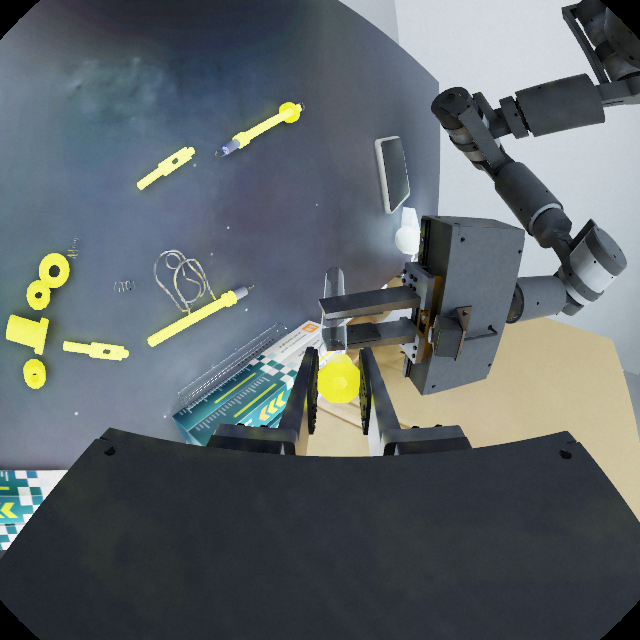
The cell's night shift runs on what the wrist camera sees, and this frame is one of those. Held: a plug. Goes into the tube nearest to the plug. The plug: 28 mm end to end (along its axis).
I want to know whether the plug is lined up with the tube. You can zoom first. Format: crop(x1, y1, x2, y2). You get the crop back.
crop(280, 320, 400, 440)
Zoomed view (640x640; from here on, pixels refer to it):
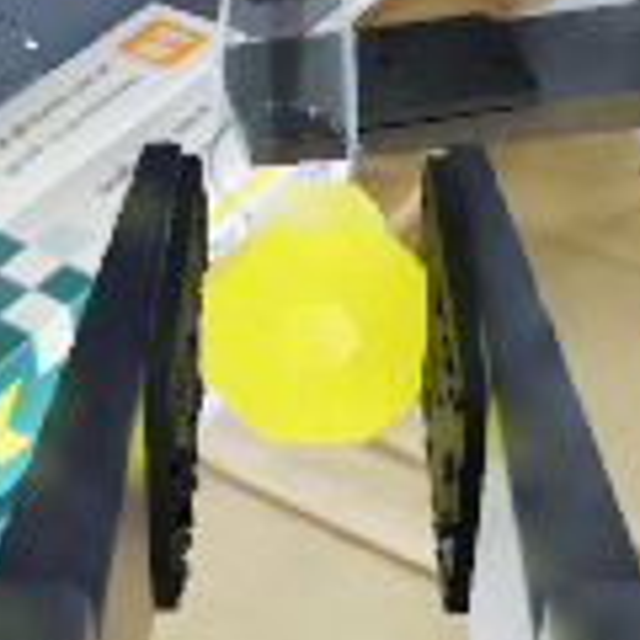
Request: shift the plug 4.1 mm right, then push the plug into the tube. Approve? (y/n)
No. That move goes the wrong way. Tilt the plug's back end 17.5 degrees away from the camera, pivoting on its leading end. Shift the plug 4.1 mm left. Then slide it straight in.
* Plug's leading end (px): (316, 239)
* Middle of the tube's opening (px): (282, 166)
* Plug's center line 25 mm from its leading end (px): (317, 326)
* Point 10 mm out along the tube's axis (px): (281, 215)
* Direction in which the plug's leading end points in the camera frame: [0.06, -0.20, 0.98]
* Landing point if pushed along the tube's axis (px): (315, 166)
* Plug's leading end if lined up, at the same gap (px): (280, 240)
